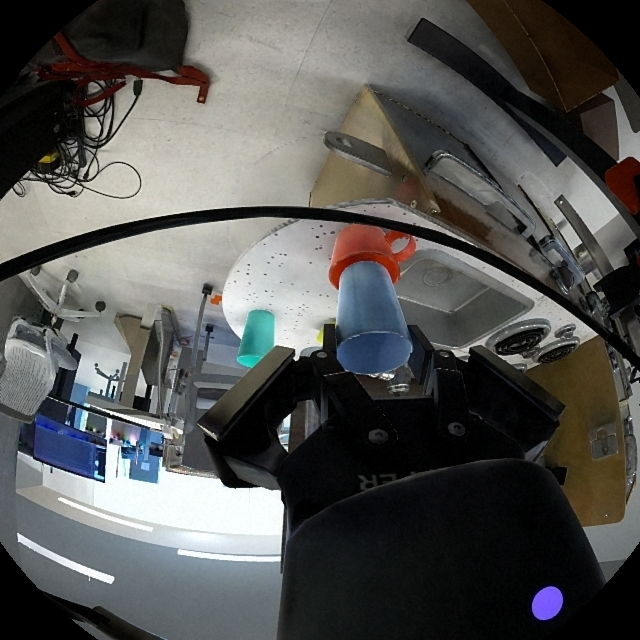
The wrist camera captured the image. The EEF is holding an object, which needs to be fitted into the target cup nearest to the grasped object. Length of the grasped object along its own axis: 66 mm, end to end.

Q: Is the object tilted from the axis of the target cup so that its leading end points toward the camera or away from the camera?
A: Away

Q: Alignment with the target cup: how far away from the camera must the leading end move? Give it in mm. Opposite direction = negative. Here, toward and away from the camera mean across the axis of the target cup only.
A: 11.2
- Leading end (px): (364, 279)
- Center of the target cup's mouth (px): (364, 276)
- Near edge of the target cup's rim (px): (362, 253)
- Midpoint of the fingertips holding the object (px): (370, 334)
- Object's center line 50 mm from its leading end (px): (371, 334)
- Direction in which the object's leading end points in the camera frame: [0.03, -0.78, 0.62]
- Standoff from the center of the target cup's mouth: 11.9 mm
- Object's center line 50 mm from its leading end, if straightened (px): (369, 341)
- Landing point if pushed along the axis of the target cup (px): (363, 267)
